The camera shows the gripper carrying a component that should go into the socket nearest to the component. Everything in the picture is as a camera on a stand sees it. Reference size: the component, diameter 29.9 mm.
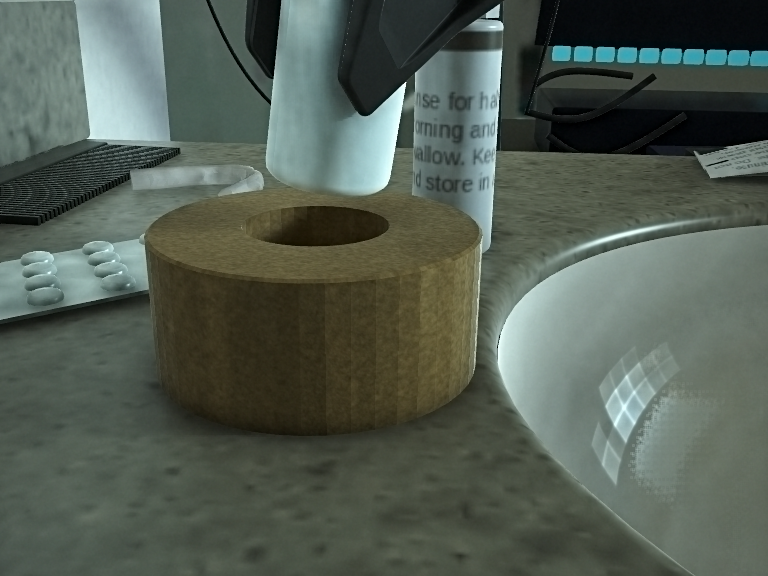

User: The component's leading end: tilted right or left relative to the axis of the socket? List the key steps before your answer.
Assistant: Leading end at (327, 177)
20 mm back along its center line: (338, 94)
If it were straight, that would be at (325, 92)
The difference has a component of 12.1 px right
At about 4.34 px/mm, that's 12.1 / 4.34 = 2.8 mm
Its upper end leans asin(2.8 / 20) = 8° that way, so its leading end points left
Answer: Left
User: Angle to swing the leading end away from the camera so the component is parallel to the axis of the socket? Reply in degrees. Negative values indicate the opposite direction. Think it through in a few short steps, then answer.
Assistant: Leading end at (327, 177)
20 mm back along its center line: (338, 94)
If it were straight, that would be at (325, 92)
The difference has a component of 1.1 px toward the camera
At about 0.53 px/mm, that's 1.1 / 0.53 = 2.1 mm
Its upper end leans asin(2.1 / 20) = 6° that way, so its leading end points away from the camera
Answer: -6
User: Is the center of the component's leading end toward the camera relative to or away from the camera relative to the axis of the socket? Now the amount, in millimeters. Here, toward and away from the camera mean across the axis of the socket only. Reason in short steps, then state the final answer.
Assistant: Leading end at (327, 177), socket at (316, 224)
Gap along the axis ≈ 9.3 mm
Pushed straight in, it lands at (327, 214)
Its miss has a component of 9.5 px away from the camera
Scale that way ≈ 1.12 px/mm
Offset = 9.5 / 1.12 = 8.5 mm
Answer: Away, 8.5 mm
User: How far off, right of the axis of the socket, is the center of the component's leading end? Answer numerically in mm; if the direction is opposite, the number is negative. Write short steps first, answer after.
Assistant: Leading end at (327, 177), socket at (316, 224)
Gap along the axis ≈ 9.3 mm
Pushed straight in, it lands at (327, 214)
Its miss has a component of 11.6 px right
Scale that way ≈ 4.19 px/mm
Offset = 11.6 / 4.19 = 2.8 mm
Answer: 2.8
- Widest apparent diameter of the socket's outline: 147 px
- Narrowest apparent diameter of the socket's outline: 40 px
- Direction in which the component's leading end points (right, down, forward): [-0.16, 0.89, 0.42]
